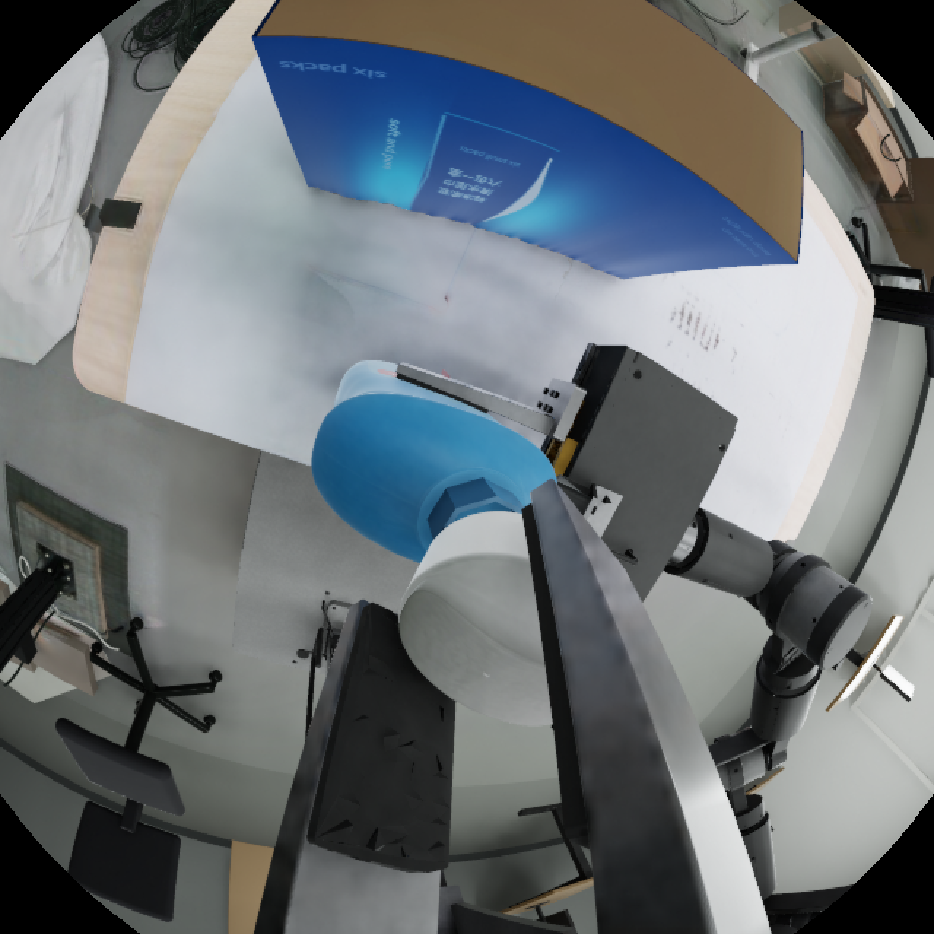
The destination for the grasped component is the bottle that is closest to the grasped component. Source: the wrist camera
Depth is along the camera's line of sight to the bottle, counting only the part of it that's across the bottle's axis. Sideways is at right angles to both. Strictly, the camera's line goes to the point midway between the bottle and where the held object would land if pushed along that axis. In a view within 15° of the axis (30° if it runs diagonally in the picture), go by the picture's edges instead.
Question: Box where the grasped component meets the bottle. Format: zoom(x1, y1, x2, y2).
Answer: zoom(360, 450, 680, 770)
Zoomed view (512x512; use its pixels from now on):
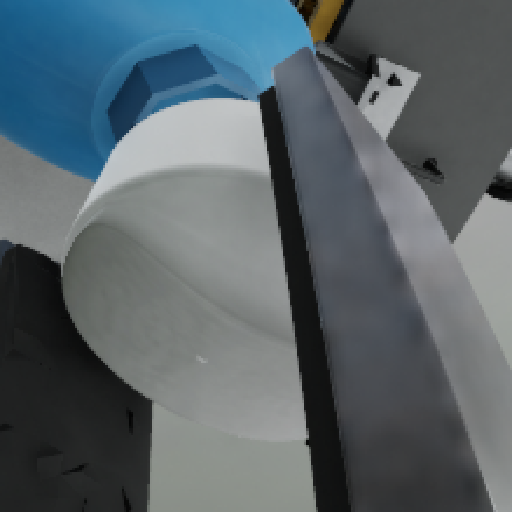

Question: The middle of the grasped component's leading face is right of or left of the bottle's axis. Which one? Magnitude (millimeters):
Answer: Left, 1.1 mm

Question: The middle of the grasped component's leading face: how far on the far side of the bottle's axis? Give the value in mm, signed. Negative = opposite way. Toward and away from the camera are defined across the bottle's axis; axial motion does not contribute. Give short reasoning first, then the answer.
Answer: Leading end at (224, 212), bottle at (201, 151)
Gap along the axis ≈ 22.3 mm
Pushed straight on, it lands at (180, 127)
Its miss has a component of 30.6 px toward the camera
Scale that way ≈ 5.32 px/mm
Offset = 30.6 / 5.32 = 5.8 mm
Answer: -5.8

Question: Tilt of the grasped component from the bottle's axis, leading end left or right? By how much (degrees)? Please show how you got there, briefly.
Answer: Leading end at (224, 212)
20 mm back along its center line: (207, 328)
If it were straight, that would be at (283, 326)
The difference has a component of 67.4 px left
At about 10.19 px/mm, that's 67.4 / 10.19 = 6.6 mm
Its tail end leans asin(6.6 / 20) = 19° that way, so its leading end points right
Answer: Right, 19°

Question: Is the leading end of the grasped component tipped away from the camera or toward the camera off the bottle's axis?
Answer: Away

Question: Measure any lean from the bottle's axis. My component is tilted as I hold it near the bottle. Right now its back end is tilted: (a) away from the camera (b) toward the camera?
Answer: b

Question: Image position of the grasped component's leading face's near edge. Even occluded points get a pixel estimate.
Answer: (176, 104)

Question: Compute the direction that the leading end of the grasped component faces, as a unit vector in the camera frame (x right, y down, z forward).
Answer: [0.15, -0.32, 0.93]

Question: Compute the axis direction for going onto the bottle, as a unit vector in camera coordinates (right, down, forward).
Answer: [-0.23, -0.34, 0.91]

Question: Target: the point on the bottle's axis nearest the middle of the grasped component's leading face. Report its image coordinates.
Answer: (247, 237)
